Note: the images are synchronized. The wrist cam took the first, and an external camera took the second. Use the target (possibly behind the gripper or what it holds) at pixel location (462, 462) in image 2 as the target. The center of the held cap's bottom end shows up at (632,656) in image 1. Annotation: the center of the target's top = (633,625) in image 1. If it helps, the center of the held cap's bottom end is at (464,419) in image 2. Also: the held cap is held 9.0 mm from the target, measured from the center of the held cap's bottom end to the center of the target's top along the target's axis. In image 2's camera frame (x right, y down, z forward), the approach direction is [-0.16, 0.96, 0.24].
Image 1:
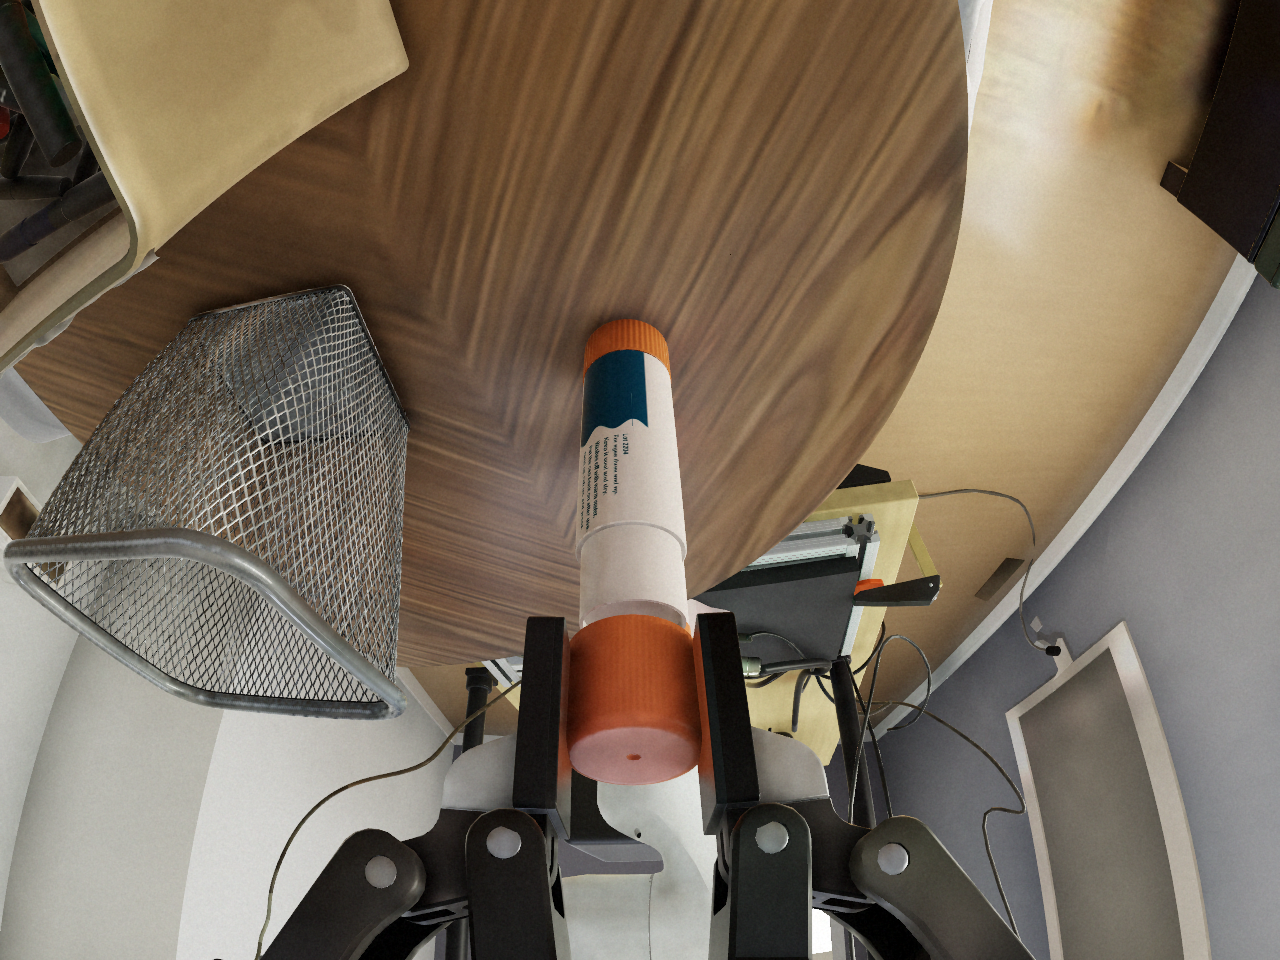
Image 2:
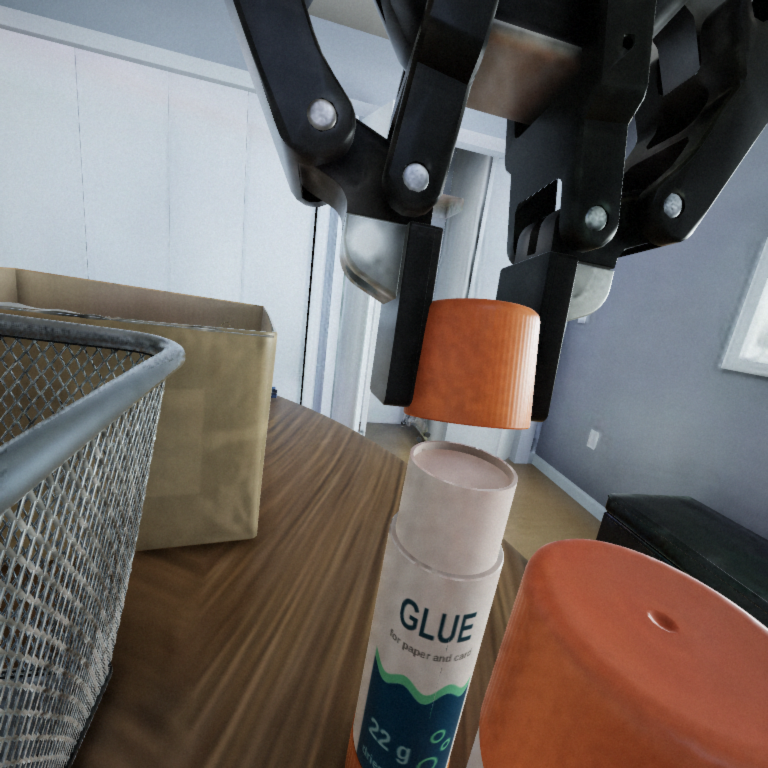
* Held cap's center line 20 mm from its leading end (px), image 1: (633,737)
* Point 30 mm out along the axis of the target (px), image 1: (636,755)
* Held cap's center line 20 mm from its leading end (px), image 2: (473,331)
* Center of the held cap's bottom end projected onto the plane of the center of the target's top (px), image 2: (456,455)
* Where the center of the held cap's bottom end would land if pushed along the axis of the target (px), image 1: (631,619)

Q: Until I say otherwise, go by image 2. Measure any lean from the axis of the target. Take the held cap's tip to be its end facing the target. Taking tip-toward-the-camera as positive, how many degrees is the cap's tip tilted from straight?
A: 12 degrees

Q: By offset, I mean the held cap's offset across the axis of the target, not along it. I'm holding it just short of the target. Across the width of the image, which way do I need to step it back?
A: To the right.

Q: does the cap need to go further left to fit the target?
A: no

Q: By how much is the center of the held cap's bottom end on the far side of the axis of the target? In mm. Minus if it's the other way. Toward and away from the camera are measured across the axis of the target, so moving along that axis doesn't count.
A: +2.8

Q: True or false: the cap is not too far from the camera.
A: False

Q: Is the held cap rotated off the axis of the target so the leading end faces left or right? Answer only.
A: Right

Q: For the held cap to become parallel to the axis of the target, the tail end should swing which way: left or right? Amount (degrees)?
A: Right, 6°

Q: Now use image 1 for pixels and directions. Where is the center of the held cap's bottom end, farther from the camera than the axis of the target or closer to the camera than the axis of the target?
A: Closer

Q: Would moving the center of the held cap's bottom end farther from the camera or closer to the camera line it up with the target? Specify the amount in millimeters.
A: Farther, 3.3 mm
